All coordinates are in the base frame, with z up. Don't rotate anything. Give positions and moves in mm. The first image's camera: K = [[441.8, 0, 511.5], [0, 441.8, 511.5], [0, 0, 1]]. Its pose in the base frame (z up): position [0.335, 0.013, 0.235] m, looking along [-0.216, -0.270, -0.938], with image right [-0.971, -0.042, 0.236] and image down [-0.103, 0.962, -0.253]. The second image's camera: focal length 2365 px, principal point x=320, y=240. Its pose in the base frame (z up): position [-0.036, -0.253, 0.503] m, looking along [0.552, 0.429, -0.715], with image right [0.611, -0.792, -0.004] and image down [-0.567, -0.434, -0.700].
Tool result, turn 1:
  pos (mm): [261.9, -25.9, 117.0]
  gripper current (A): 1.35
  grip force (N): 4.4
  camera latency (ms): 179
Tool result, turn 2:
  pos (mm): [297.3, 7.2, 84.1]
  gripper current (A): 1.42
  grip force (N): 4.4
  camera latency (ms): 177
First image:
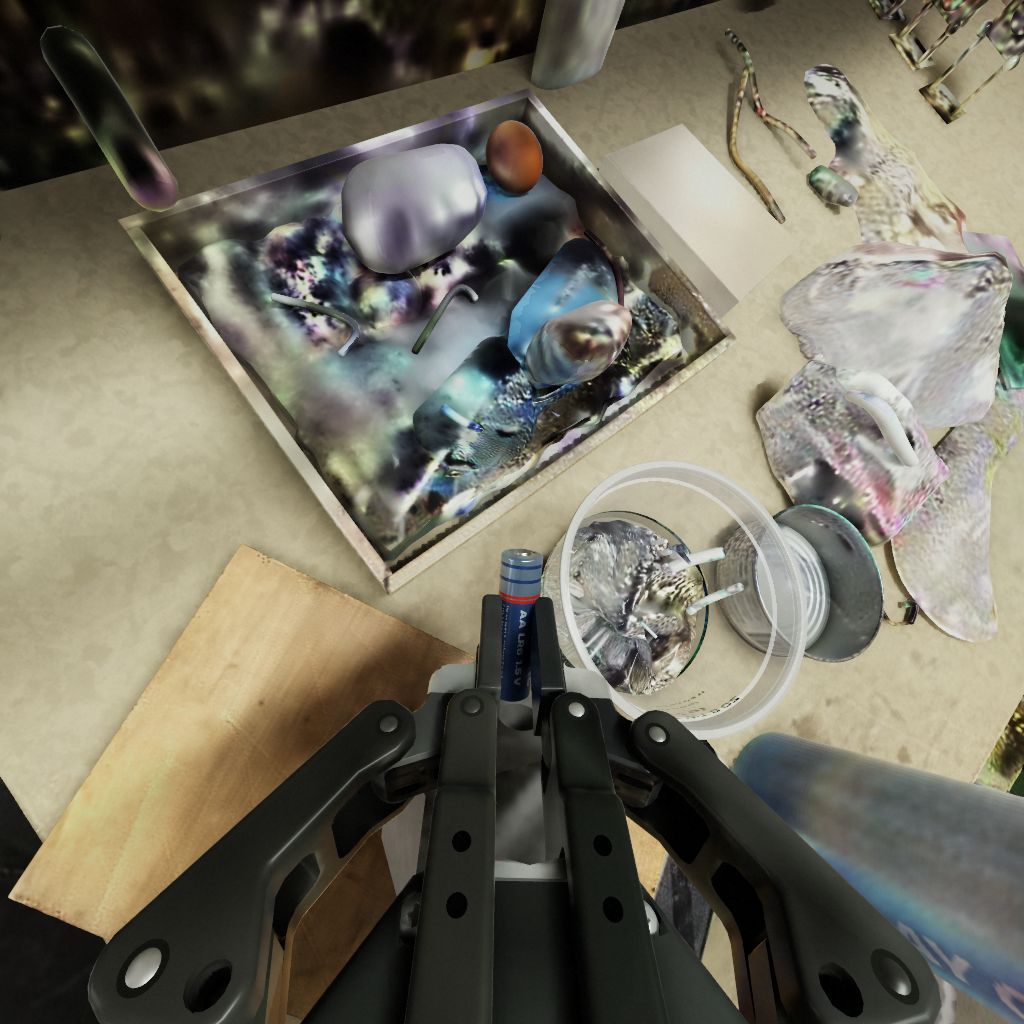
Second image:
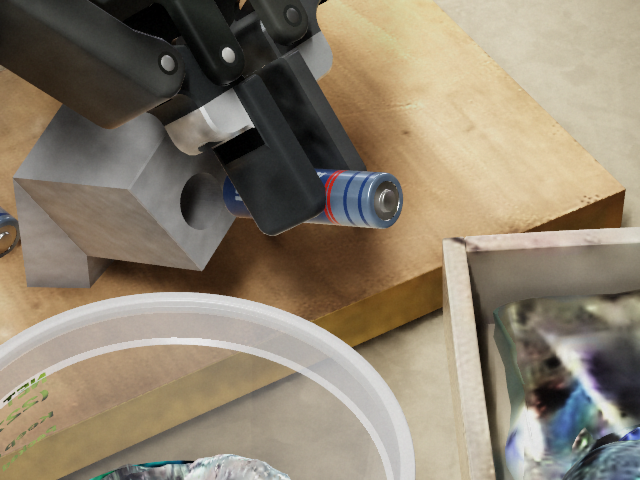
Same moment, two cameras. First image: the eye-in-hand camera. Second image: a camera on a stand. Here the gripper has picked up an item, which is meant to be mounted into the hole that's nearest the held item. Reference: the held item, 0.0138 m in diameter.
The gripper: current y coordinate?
7.2
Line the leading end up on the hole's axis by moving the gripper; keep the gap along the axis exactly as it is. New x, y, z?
[292.5, 6.8, 83.3]
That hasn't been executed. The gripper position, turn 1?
[261.9, -25.9, 117.0]
